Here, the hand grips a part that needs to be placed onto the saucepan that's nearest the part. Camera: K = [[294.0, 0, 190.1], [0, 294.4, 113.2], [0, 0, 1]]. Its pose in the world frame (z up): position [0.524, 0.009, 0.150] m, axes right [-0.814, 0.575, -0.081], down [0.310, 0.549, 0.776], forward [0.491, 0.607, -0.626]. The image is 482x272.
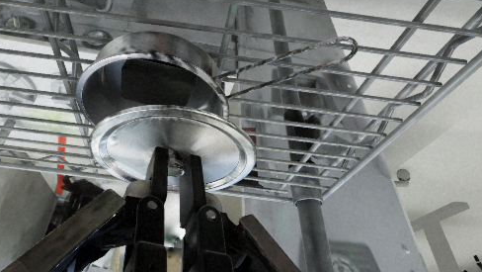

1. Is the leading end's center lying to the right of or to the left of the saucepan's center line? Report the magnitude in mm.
Right, 17.2 mm
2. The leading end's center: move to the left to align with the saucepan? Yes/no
Yes
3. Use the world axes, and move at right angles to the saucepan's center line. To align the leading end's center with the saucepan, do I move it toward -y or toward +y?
-y
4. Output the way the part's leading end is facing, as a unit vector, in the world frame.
[0.01, -0.02, -1.00]
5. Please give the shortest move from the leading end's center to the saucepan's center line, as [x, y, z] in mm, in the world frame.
[9.3, -15.0, 0.0]
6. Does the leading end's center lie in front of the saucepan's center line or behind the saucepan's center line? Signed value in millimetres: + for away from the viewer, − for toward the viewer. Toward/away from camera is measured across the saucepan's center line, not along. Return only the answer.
+4.0
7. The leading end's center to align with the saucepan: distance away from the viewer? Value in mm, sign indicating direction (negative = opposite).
-4.0
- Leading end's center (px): x=173, y=156
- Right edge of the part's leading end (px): x=251, y=167
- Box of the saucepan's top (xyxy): [75, 53, 229, 153]
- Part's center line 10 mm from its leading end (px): x=171, y=171
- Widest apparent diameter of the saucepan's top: 156 px
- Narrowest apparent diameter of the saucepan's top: 96 px
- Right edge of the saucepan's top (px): x=226, y=125
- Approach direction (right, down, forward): [0.08, -0.78, 0.63]
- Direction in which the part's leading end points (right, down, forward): [0.06, -0.78, 0.62]
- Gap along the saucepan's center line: 27.0 mm
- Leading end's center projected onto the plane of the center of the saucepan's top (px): x=177, y=121
